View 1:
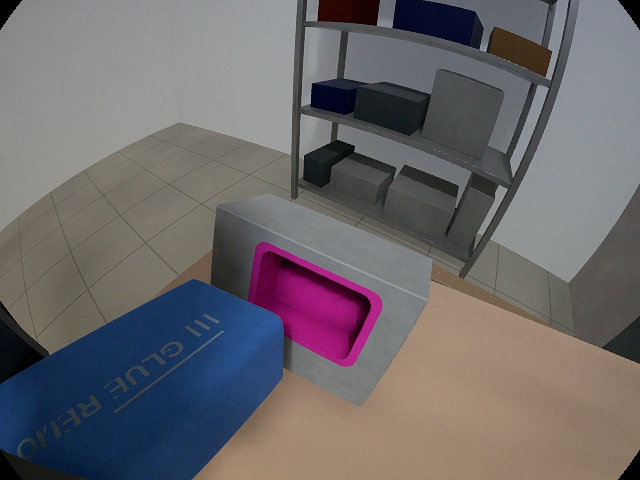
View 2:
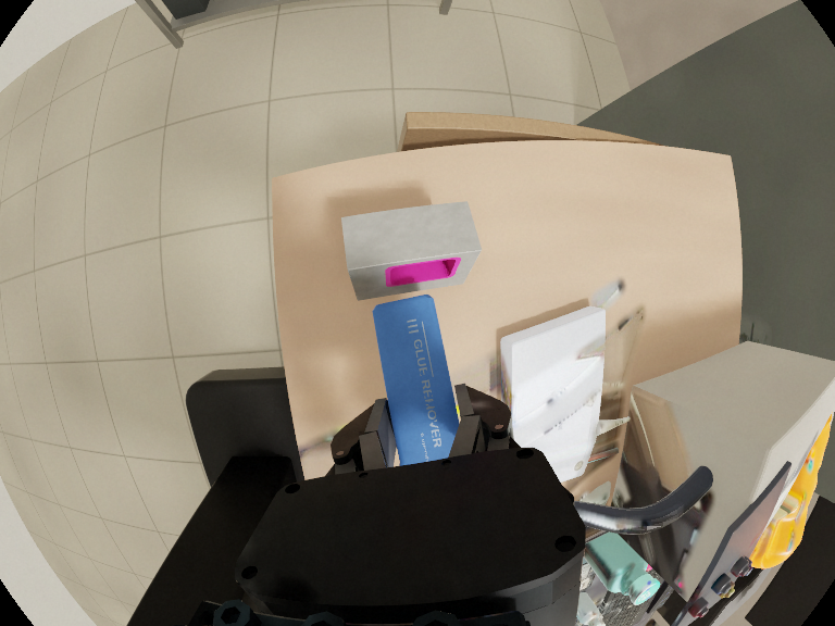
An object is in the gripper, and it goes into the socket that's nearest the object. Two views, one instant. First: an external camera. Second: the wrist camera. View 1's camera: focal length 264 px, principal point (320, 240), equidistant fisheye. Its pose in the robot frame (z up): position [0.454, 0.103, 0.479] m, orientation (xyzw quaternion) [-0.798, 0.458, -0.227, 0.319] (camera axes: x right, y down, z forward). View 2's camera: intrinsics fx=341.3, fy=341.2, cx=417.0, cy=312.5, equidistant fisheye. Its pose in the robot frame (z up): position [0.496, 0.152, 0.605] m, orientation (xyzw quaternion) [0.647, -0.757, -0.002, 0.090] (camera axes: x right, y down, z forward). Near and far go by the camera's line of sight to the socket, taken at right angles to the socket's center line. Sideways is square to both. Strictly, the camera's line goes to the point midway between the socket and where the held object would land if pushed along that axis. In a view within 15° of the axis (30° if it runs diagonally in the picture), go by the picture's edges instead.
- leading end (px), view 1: (238, 325)
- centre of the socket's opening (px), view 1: (304, 308)
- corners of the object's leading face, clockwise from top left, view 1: (197, 276), (286, 314), (285, 373), (206, 332)
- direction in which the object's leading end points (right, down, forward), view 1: [0.41, -0.27, 0.87]
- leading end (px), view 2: (404, 304)
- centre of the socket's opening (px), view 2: (422, 272)
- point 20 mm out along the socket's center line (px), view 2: (429, 304)
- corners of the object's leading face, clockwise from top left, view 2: (372, 305), (430, 292), (432, 303), (380, 314)
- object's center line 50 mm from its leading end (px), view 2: (420, 389)
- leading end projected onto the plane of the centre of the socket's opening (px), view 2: (399, 279)
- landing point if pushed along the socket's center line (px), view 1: (267, 303)
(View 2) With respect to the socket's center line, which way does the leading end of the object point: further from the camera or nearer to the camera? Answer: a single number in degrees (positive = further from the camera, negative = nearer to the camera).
-1
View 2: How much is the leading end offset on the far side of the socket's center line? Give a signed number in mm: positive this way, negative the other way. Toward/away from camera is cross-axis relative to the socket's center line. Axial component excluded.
+4
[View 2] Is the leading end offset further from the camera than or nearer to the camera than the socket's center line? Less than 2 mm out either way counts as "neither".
further
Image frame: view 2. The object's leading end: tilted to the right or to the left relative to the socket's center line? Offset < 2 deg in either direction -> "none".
none
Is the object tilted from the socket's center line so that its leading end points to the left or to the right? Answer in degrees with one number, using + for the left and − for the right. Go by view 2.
0
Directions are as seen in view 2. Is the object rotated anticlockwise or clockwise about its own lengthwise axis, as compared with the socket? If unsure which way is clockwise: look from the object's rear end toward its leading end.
anticlockwise
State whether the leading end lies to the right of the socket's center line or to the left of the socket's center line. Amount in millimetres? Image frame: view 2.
left, 14 mm
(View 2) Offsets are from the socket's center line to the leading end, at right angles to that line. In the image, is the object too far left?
Yes
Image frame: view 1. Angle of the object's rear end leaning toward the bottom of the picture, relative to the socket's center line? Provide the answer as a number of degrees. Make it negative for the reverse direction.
0
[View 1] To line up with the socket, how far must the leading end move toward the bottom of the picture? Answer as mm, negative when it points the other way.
+9
